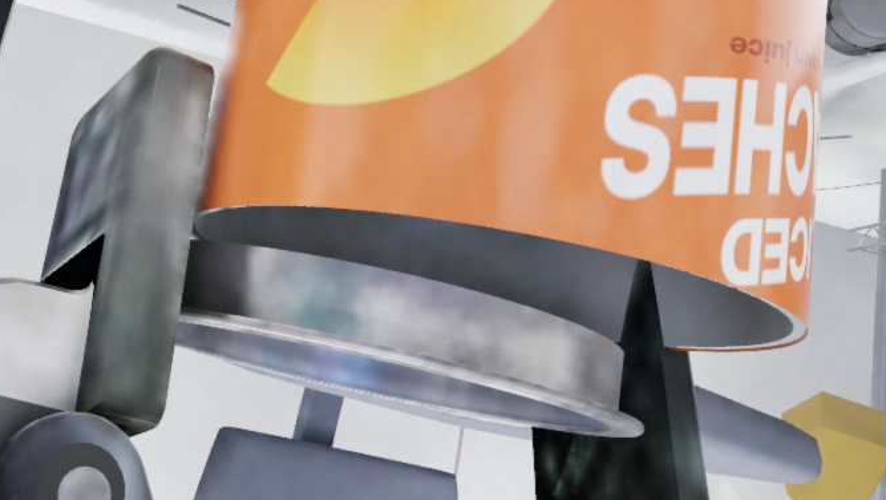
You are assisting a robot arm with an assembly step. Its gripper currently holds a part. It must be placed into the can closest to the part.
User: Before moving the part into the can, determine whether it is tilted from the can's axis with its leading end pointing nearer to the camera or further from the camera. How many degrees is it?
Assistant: 1° further
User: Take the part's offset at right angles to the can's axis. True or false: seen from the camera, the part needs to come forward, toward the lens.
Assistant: True
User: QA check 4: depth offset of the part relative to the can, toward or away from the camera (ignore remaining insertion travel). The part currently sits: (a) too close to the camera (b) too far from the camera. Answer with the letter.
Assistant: b
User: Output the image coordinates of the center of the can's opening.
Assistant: [475, 283]
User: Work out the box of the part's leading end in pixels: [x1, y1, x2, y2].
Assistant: [120, 238, 624, 365]
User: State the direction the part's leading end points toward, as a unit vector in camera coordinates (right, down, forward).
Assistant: [0.21, -0.93, 0.29]
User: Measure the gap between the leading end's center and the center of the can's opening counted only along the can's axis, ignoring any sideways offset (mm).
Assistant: 3
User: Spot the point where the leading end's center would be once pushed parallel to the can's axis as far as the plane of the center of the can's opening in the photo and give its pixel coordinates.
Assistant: [368, 282]
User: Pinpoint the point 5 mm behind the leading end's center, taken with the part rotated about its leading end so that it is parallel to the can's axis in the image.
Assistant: [356, 349]
